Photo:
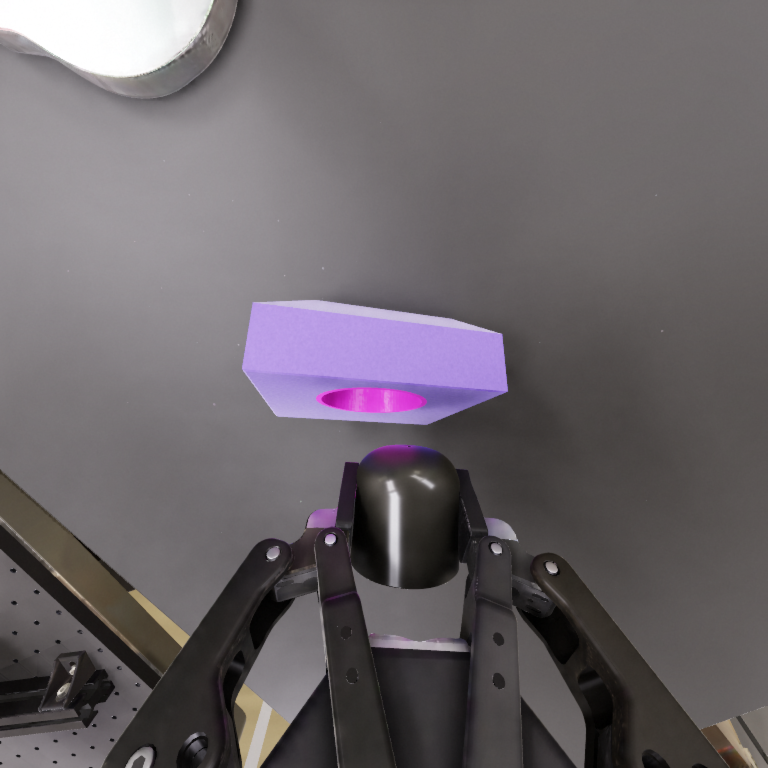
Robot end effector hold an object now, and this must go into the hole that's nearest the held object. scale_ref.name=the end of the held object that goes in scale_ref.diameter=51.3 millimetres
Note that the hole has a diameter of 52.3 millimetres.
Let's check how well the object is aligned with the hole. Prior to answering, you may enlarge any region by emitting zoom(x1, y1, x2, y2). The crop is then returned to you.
zoom(280, 370, 600, 690)
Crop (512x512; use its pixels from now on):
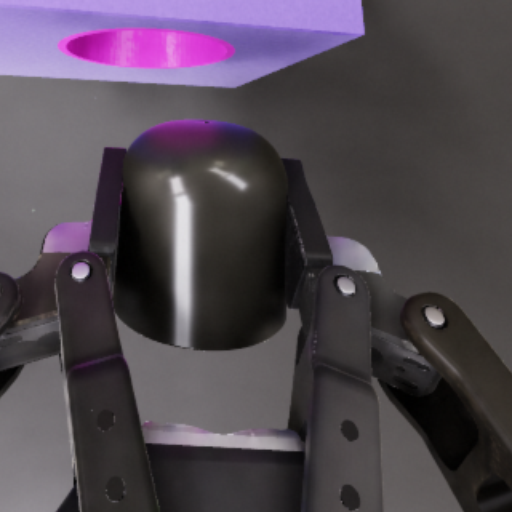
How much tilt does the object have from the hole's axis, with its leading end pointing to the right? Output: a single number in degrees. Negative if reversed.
2
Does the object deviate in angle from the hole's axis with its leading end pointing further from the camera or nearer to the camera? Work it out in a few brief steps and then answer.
If it were straight, the object would be seen about 85° from end-on
It's seen about 96° from end-on
Its tail end leans 96 - 85 = 11° further from the camera, so its leading end points nearer to the camera
=> Nearer
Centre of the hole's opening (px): (146, 51)
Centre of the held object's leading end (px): (204, 121)
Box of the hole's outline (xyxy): [66, 30, 226, 67]
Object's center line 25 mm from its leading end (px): (201, 204)
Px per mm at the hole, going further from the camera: 0.7
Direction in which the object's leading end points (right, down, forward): [0.05, -0.99, 0.09]
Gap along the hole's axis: 22.4 mm
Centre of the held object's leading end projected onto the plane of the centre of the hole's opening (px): (204, 51)
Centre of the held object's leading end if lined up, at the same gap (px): (144, 120)
